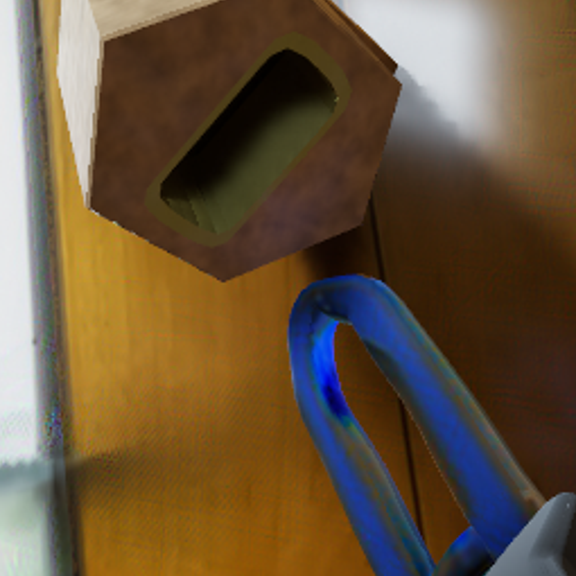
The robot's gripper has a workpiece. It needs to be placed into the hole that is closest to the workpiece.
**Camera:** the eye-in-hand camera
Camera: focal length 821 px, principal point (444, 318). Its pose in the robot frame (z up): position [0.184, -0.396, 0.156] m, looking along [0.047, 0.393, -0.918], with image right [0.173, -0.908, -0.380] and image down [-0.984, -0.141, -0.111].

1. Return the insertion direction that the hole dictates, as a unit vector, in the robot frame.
[0.55, 0.73, -0.41]
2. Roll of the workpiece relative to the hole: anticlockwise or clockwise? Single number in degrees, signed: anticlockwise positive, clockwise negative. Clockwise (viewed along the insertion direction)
+1
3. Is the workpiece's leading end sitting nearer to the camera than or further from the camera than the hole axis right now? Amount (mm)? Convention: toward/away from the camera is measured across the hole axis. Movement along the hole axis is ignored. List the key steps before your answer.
Leading end at (315, 290), hole at (250, 145)
Gap along the axis ≈ 10.1 mm
Pushed straight in, it lands at (295, 252)
Its miss has a component of 114.8 px further from the camera
Scale that way ≈ 5.93 px/mm
Offset = 114.8 / 5.93 = 19.4 mm
=> Further, 19.4 mm
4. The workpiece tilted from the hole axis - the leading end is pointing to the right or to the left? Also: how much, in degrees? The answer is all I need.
Left, 1 degree
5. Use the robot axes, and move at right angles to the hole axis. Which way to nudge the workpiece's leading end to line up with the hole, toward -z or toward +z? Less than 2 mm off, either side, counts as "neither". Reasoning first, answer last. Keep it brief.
Move to the right ≈ 1.4 mm, along [0.61, -0.69, -0.39]
Move further from the camera ≈ -19.3 mm, along [-0.57, -0.04, -0.82]
z: 1.4 × -0.39 + -19.3 × -0.82 = 15.3 mm
=> +z
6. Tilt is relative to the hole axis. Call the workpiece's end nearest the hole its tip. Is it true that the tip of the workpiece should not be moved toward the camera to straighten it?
Yes
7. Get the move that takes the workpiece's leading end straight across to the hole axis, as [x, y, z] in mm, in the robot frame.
[11.8, -0.2, 15.4]
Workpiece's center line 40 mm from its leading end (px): (452, 534)
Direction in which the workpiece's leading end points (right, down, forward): [-0.49, -0.76, 0.43]
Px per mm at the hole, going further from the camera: 6.7
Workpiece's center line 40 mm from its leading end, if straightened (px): (424, 499)
